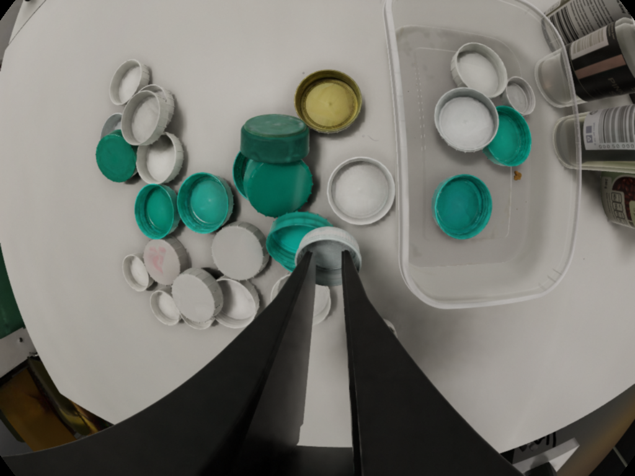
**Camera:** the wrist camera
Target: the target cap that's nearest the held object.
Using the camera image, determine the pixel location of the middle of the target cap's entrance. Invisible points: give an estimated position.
(301, 249)

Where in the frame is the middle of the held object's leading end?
(329, 248)

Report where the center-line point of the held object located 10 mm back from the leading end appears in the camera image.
(327, 264)

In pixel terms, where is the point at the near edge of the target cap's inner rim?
(302, 226)

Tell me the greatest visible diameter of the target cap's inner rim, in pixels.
68 px

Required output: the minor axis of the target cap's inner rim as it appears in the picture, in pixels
41 px

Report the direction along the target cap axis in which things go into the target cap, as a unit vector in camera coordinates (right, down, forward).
[0.07, -0.77, 0.64]

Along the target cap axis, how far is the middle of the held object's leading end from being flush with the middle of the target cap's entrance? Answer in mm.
18.4 mm

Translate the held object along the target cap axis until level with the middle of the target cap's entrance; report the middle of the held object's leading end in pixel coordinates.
(330, 218)

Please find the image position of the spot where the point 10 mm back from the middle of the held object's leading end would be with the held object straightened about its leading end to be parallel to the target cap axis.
(328, 267)

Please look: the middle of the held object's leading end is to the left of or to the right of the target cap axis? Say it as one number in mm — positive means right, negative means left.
13.8

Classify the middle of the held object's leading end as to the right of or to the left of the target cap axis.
Right

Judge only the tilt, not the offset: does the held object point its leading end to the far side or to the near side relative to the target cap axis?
Far side

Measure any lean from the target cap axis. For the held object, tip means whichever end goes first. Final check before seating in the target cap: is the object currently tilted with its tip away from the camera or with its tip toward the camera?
It is tilted with its tip 11° away from the camera.

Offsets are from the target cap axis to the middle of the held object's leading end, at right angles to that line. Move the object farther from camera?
Yes

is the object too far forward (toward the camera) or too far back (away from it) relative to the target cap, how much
too far forward, 27.2 mm
